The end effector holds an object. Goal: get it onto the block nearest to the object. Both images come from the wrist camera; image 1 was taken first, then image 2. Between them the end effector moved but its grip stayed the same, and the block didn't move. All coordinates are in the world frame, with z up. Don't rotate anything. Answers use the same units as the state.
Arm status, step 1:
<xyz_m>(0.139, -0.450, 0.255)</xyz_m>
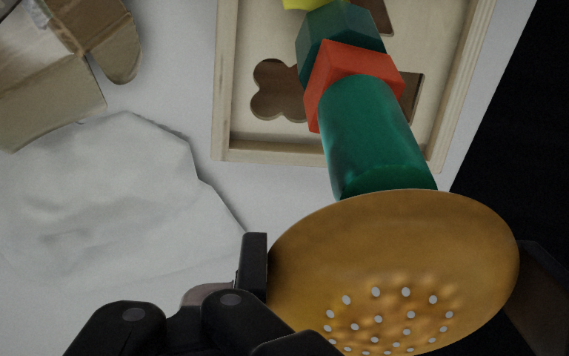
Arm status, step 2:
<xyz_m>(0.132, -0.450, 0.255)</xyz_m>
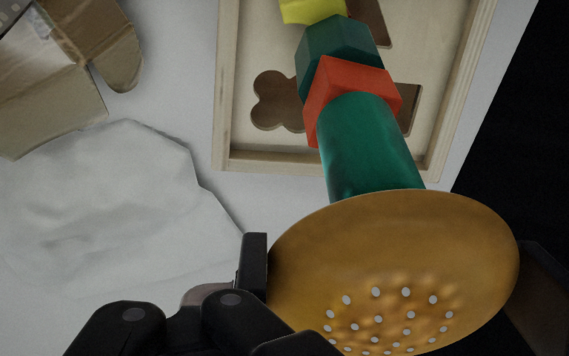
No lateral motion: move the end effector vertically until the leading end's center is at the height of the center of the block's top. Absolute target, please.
(0.132, -0.450, 0.240)
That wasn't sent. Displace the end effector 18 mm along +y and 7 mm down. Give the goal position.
(0.132, -0.432, 0.248)
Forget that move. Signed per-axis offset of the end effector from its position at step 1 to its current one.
(-0.007, 0.000, 0.000)
